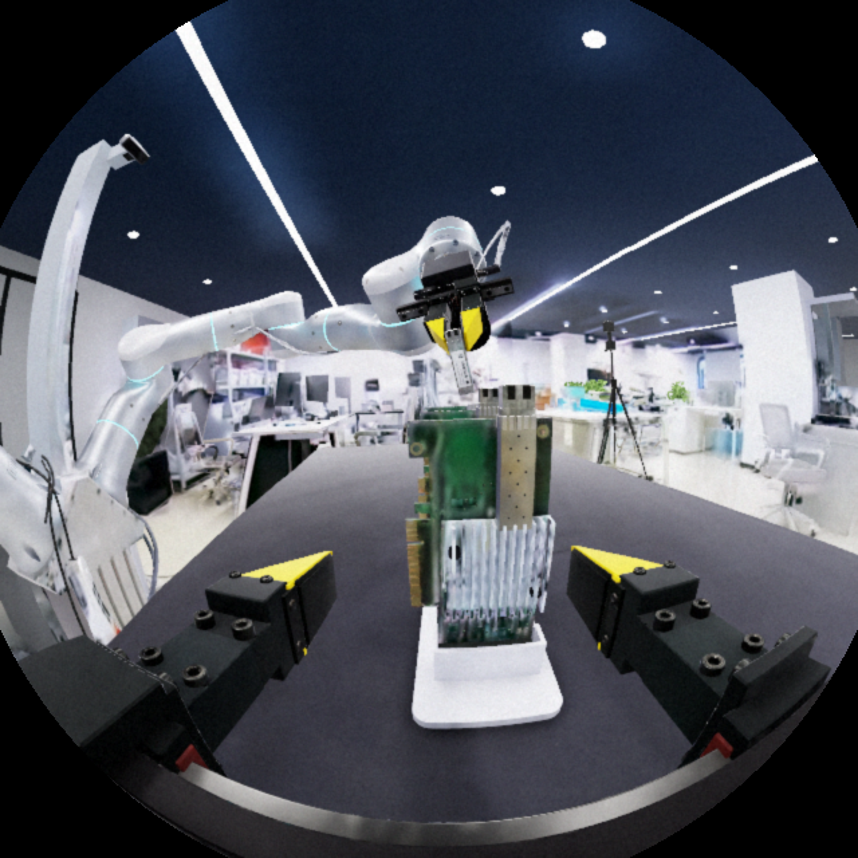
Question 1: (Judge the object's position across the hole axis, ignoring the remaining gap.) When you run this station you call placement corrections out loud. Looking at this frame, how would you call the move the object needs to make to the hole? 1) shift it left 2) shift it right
2

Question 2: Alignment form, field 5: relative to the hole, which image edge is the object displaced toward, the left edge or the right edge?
Left edge

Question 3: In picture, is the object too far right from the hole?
No

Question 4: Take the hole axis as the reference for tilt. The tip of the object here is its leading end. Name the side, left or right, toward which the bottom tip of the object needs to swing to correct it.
left

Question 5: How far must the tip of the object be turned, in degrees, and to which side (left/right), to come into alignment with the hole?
11.3 degrees, left
